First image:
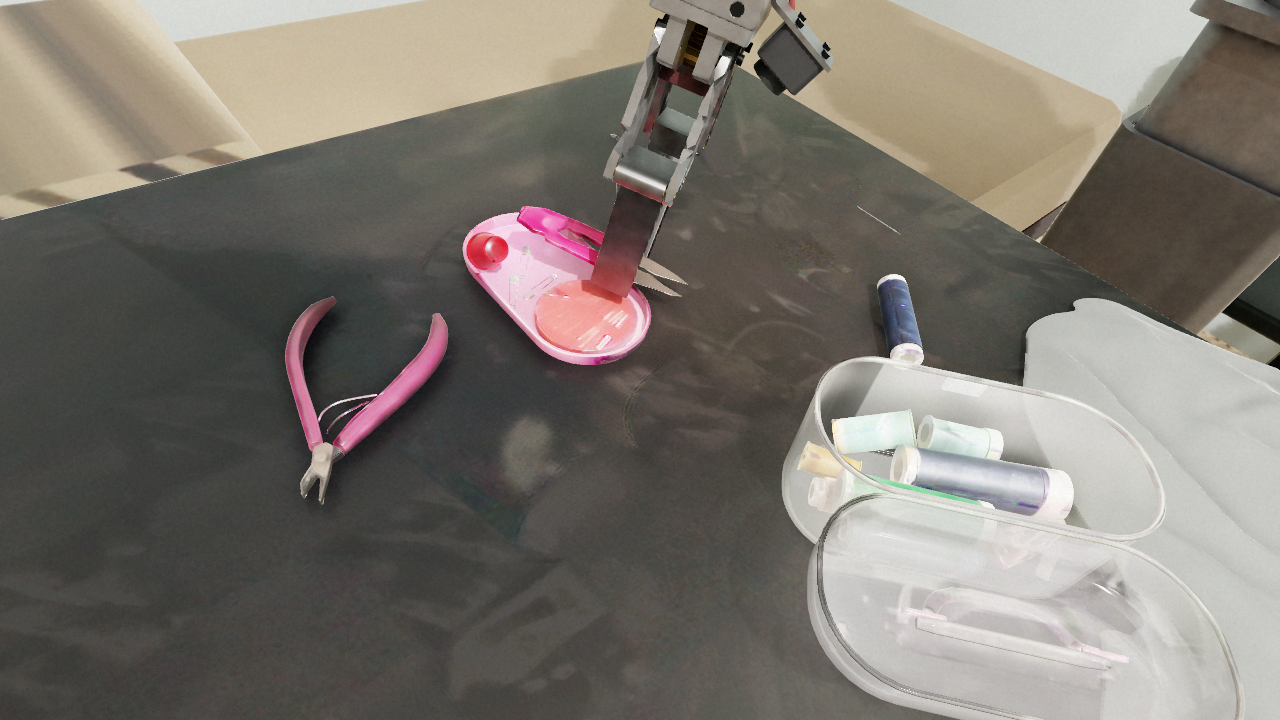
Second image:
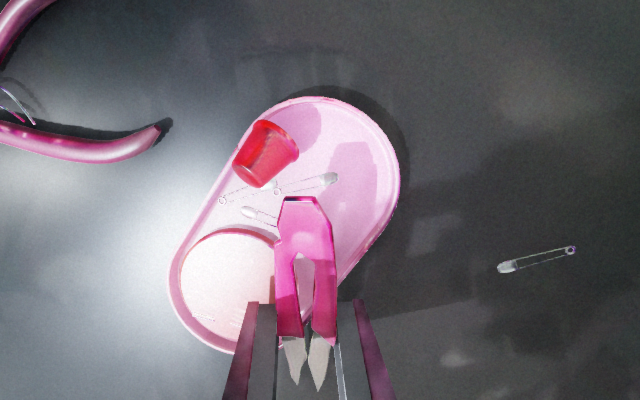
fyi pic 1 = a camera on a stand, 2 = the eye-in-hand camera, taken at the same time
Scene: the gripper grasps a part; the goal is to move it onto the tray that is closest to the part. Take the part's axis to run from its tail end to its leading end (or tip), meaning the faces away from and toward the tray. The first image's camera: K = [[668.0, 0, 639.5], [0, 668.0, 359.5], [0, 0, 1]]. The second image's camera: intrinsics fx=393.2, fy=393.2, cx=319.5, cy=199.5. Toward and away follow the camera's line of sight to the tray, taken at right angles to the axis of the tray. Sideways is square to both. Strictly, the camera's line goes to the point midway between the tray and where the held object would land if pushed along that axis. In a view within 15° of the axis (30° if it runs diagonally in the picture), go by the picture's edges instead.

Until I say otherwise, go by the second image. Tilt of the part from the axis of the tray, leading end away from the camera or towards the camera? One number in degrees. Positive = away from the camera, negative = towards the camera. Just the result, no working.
-12
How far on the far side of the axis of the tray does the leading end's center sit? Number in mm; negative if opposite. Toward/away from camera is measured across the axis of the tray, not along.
12.9
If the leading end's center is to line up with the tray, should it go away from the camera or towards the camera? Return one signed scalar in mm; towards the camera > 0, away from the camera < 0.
12.9
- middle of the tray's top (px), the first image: (554, 277)
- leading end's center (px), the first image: (602, 252)
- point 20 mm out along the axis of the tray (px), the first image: (555, 247)
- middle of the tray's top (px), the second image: (273, 241)
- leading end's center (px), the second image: (307, 304)
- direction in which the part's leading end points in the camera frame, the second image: [0.18, -0.47, 0.87]
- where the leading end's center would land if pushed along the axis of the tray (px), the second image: (311, 289)
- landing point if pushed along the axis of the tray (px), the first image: (600, 269)
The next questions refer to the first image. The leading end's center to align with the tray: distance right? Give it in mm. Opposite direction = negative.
-24.5
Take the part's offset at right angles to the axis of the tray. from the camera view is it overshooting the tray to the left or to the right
to the right
